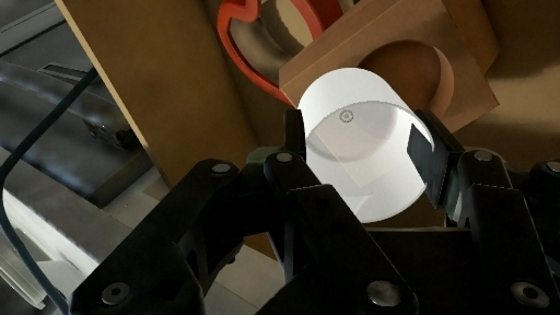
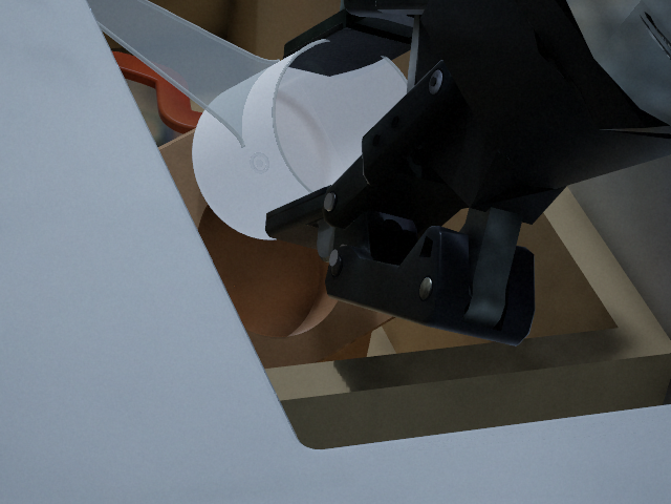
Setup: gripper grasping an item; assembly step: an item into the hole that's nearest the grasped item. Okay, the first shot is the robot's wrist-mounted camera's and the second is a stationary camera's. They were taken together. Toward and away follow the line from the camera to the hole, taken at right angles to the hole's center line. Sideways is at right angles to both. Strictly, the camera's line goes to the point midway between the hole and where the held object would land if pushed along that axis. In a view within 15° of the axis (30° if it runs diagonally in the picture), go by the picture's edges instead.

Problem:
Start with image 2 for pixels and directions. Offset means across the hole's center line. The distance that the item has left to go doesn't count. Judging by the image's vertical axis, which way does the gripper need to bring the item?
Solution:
Down
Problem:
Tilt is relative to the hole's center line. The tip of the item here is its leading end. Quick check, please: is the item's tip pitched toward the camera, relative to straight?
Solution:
Yes
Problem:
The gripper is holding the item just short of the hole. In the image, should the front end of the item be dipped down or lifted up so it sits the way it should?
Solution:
down
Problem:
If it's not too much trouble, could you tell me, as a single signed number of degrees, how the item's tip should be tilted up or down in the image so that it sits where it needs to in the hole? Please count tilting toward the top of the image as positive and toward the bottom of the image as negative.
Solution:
-2°
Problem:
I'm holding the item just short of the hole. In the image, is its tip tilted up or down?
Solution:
Up
